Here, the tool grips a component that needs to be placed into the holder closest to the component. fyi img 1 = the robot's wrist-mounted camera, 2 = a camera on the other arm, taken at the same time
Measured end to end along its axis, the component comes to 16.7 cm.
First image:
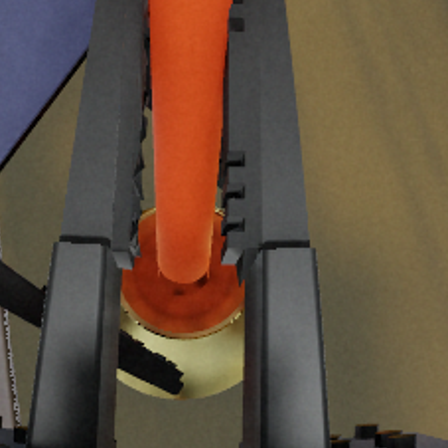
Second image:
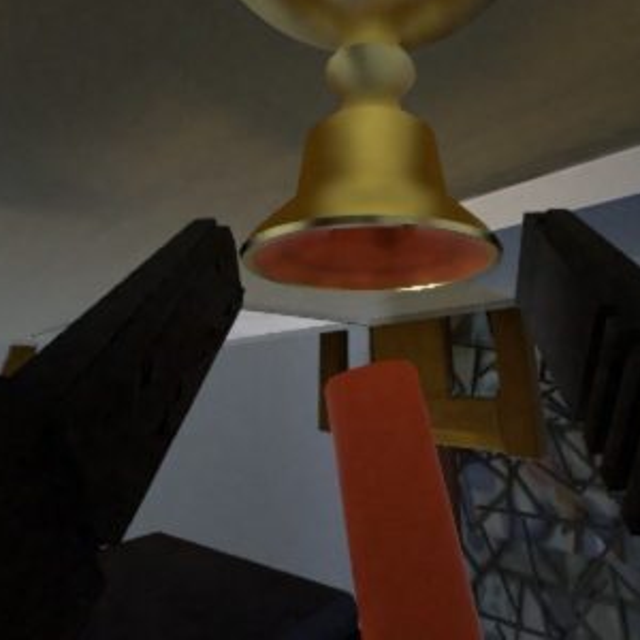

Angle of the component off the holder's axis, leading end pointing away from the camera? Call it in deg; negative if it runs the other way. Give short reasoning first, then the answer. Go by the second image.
If it were straight, the component would be seen about 88° from end-on
It's seen about 81° from end-on
Its rear end leans 88 - 81 = 7° closer to the camera, so its leading end points farther from the camera
Answer: 7
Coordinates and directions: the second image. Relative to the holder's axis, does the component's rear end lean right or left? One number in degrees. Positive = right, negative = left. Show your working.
Leading end at (369, 372)
20 mm back along its center line: (409, 570)
If it were straight, that would be at (370, 568)
The difference has a component of 37.5 px right
At about 9.45 px/mm, that's 37.5 / 9.45 = 4.0 mm
Its rear end leans asin(4.0 / 20) = 12° that way, so its leading end points left
Answer: 12
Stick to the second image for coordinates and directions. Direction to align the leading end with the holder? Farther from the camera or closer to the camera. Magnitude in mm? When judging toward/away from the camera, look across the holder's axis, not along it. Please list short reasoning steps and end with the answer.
Leading end at (369, 372), holder at (372, 267)
Gap along the axis ≈ 13.5 mm
Pushed straight in, it lands at (368, 267)
Its miss has a component of 0.0 px closer to the camera
Scale that way ≈ 1.87 px/mm
Offset = 0.0 / 1.87 = 0.0 mm
Answer: 0.0 mm
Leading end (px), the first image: (183, 261)
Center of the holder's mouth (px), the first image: (184, 268)
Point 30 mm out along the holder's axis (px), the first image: (186, 246)
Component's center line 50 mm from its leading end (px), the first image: (186, 146)
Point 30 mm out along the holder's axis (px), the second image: (375, 529)
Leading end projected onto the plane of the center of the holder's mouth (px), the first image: (182, 270)
